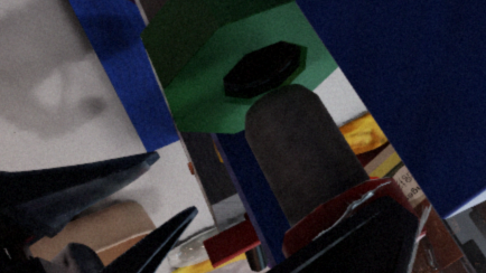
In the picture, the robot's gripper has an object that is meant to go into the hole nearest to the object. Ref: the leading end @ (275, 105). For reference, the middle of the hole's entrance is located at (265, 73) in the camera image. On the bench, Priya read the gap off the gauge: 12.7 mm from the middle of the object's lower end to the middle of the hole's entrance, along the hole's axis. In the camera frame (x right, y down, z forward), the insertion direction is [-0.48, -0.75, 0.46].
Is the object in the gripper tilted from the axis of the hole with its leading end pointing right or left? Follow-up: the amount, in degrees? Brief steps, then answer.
Leading end at (275, 105)
30 mm back along its center line: (324, 191)
If it were straight, that would be at (324, 191)
The difference has a component of 0.4 px right
At about 3.66 px/mm, that's 0.4 / 3.66 = 0.1 mm
Its back end leans asin(0.1 / 30) = 0° that way
So: 0 degrees
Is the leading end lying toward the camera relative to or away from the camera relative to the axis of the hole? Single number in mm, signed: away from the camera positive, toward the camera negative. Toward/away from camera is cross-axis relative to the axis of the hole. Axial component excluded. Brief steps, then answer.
Leading end at (275, 105), hole at (265, 73)
Gap along the axis ≈ 12.7 mm
Pushed straight in, it lands at (258, 73)
Its miss has a component of 3.7 px toward the camera
Scale that way ≈ 1.55 px/mm
Offset = 3.7 / 1.55 = 2.4 mm
So: -2.4
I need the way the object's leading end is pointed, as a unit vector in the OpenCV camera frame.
[-0.48, -0.75, 0.45]
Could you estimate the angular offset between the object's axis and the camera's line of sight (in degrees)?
65
